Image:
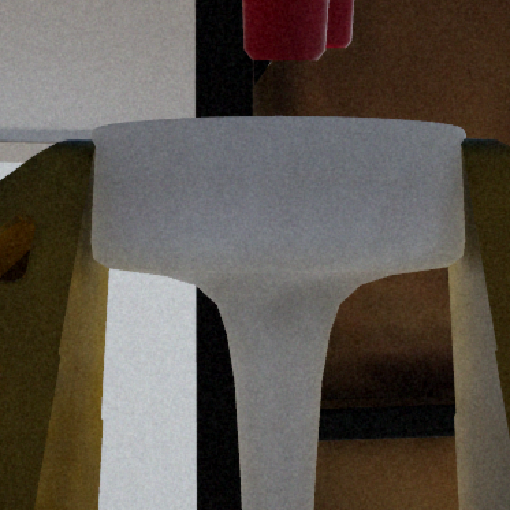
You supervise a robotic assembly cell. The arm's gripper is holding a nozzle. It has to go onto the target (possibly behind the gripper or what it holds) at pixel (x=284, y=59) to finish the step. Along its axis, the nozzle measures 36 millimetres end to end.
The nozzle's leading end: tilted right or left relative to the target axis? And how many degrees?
0.7 deg left
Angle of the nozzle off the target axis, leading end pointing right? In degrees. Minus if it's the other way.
-0.7
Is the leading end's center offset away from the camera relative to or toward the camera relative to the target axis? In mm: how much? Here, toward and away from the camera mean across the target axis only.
Hard to tell from this view: somewhere between 15.0 mm toward and 4.0 mm away. I'd look again from closer, or from another side.
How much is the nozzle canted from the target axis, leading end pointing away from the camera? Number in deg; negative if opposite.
8.5
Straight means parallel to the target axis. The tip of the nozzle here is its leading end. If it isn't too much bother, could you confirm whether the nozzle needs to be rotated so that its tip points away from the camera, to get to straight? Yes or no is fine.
No
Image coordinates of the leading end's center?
(279, 131)
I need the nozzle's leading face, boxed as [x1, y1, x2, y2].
[91, 115, 465, 144]
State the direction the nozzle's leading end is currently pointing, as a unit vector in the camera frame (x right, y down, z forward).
[0.00, -0.99, 0.17]
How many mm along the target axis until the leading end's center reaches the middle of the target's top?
6.2 mm
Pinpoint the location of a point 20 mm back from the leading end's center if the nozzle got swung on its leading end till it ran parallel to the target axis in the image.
(275, 364)
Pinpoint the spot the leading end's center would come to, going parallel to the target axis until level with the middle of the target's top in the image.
(280, 60)
